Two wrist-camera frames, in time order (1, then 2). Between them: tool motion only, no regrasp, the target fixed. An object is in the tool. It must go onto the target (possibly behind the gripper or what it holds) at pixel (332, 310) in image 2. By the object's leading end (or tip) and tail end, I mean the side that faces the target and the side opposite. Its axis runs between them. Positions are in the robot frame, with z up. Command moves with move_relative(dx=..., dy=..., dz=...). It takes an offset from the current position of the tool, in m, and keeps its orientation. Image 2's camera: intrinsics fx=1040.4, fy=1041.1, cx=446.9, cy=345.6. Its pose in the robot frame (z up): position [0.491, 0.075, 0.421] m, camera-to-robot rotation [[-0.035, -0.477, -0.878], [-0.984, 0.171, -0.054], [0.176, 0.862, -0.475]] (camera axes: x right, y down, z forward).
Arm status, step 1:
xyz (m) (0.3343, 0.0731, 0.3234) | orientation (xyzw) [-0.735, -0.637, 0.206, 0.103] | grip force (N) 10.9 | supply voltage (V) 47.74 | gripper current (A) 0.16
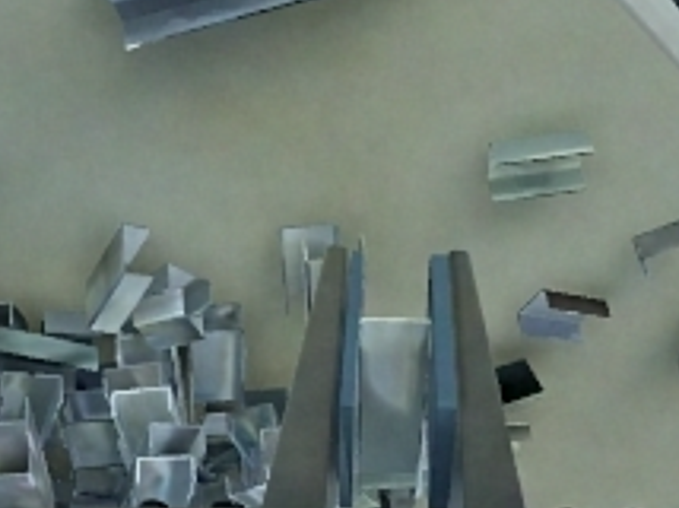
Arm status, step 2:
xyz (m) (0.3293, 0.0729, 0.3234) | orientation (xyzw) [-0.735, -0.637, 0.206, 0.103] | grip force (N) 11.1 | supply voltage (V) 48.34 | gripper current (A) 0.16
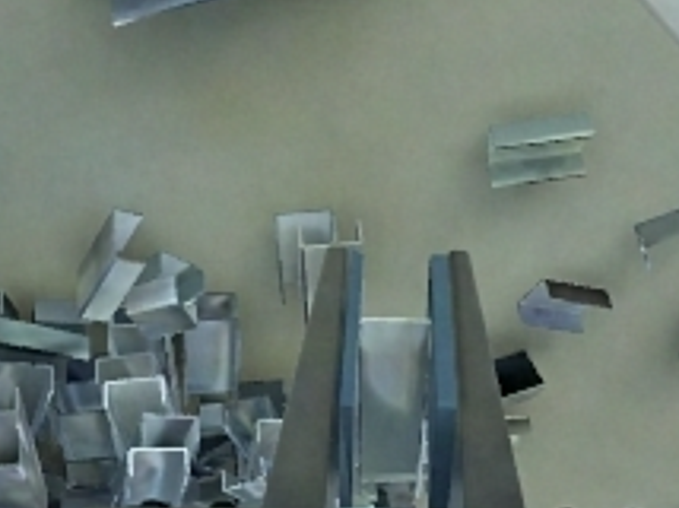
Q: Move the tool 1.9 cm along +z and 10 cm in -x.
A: move_relative(dx=-0.1000, dy=0.0000, dz=0.0190)
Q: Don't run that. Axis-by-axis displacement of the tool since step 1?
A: (-0.0050, -0.0002, 0.0000)
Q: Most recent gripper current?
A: 0.16 A
